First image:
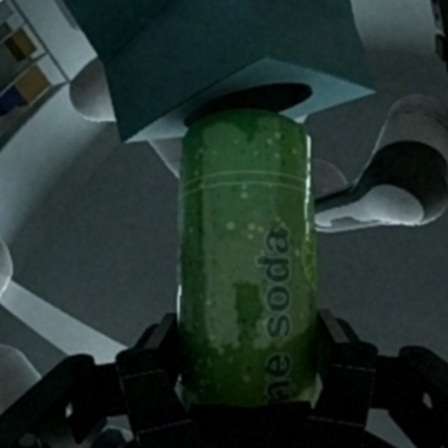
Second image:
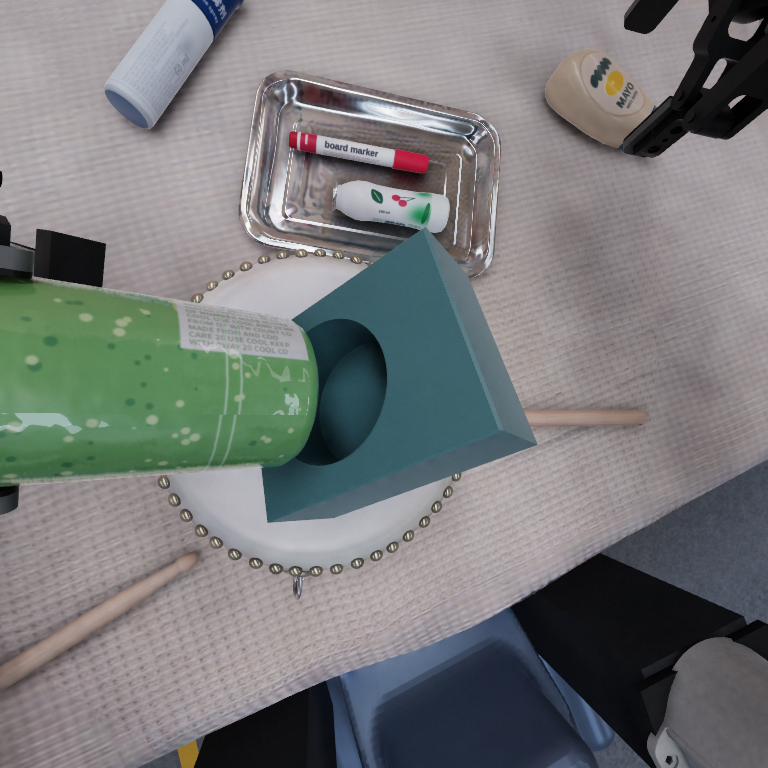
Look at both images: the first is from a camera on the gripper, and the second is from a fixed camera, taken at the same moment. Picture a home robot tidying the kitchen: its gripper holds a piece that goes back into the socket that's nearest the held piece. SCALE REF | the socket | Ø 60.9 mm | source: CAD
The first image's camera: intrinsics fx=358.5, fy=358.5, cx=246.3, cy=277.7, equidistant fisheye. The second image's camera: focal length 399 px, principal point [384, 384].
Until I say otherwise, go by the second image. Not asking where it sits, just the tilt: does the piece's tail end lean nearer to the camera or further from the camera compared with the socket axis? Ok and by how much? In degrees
17.1° further
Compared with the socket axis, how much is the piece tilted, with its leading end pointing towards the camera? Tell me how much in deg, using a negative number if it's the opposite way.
17.1
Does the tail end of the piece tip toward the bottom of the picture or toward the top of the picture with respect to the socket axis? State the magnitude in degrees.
12.8° down
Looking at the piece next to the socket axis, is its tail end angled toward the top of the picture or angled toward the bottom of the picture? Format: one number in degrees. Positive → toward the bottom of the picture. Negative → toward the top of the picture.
12.8
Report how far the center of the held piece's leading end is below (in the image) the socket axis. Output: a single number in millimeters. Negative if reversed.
4.6
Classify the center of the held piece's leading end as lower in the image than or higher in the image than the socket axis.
lower
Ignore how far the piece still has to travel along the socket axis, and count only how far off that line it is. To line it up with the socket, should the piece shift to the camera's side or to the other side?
the camera's side
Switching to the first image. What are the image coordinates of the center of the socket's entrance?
[248, 107]
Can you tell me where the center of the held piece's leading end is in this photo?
[245, 133]
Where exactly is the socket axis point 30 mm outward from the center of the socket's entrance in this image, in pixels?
[266, 169]
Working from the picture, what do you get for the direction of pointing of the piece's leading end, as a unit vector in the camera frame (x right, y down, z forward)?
[-0.01, -1.00, 0.05]
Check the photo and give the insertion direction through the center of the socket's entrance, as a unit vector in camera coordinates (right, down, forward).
[-0.26, -0.94, -0.21]
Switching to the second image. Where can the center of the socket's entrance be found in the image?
[324, 389]
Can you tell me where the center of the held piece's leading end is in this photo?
[291, 391]
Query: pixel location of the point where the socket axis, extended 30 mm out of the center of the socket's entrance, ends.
[266, 371]
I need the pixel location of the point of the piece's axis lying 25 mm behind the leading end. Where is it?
[225, 388]
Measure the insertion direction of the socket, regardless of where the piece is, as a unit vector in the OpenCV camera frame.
[0.55, 0.22, 0.80]
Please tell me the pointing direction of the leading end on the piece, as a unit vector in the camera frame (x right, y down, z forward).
[0.80, 0.05, 0.59]
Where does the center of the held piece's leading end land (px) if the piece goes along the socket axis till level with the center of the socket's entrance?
[313, 398]
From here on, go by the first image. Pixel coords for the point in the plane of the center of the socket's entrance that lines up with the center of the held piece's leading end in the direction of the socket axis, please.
[238, 108]
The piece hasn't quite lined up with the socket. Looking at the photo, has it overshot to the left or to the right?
It has overshot to the left.
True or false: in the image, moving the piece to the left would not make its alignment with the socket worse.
False
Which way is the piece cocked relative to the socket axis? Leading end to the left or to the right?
right
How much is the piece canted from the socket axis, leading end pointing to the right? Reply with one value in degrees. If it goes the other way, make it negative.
12.8
